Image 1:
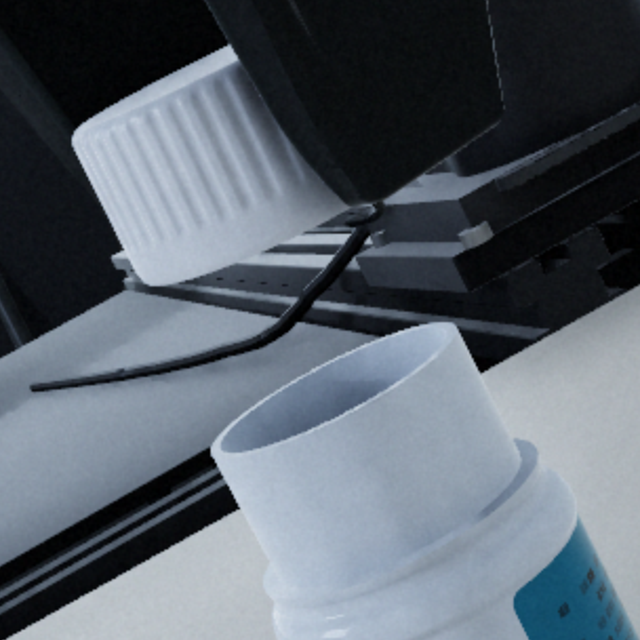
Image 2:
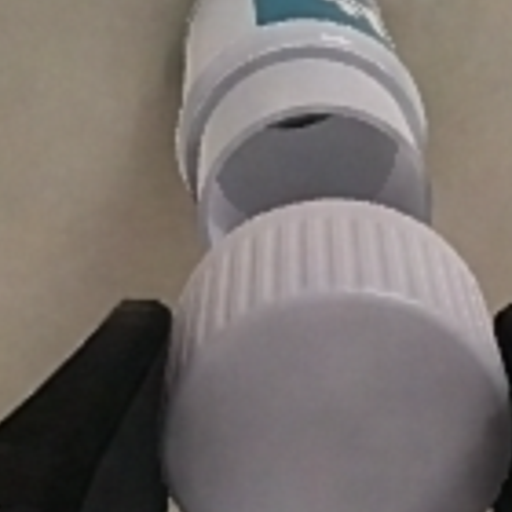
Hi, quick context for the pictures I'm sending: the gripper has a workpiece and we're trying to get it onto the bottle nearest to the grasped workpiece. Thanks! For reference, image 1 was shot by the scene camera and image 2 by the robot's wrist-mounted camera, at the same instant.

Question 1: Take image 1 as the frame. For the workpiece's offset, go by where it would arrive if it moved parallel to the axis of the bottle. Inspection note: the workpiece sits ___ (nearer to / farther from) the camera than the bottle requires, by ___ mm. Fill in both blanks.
Farther from, 3 mm
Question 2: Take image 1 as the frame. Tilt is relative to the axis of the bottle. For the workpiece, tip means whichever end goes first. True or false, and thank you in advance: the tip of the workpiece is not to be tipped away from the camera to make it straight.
True
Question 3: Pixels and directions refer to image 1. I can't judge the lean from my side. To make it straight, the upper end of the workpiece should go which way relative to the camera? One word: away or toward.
away
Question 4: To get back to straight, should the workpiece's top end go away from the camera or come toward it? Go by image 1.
Away
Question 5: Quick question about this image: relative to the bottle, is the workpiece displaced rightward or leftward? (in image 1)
It's displaced rightward.
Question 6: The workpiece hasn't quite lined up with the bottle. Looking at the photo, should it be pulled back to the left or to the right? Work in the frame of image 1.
It should be pulled back to the left.
